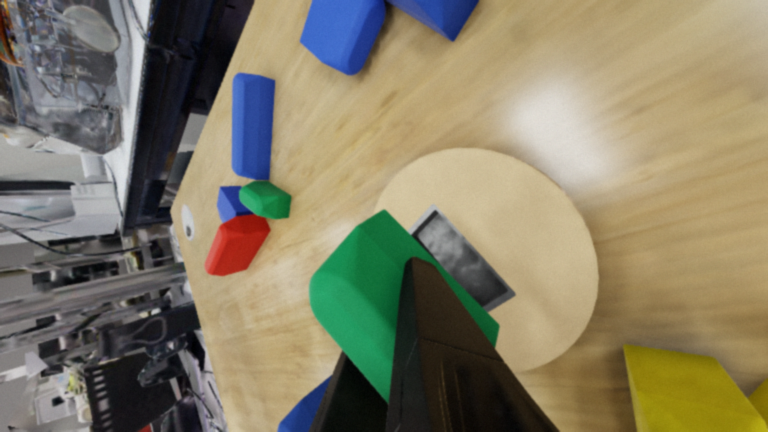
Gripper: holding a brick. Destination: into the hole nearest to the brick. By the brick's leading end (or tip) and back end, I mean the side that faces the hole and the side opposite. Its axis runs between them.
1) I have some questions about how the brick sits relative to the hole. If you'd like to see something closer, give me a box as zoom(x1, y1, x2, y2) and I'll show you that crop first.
zoom(280, 50, 650, 420)
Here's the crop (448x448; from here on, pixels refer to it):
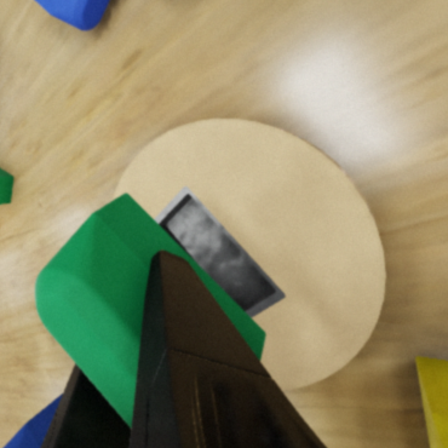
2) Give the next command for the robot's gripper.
Tilt the brick's back end 5.3 degrees left and 12.9 degrees up in the image, pivoting on its leading end. Move the brick 9.4 mm left and 10.4 mm down in the image. Then guide it straight in.
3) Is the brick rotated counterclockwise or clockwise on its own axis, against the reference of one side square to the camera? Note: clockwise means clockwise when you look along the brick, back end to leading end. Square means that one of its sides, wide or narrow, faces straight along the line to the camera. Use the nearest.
Clockwise
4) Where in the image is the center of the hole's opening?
(207, 256)
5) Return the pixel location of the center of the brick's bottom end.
(165, 281)
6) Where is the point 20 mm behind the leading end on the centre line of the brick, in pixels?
(138, 317)
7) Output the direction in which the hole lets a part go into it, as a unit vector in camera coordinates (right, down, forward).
[0.61, -0.12, 0.78]
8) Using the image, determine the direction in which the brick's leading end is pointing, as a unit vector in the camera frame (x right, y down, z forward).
[0.52, -0.35, 0.78]
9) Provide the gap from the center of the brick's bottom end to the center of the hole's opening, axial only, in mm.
62.5
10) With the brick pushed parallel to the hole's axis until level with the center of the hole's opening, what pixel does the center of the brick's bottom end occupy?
(225, 241)
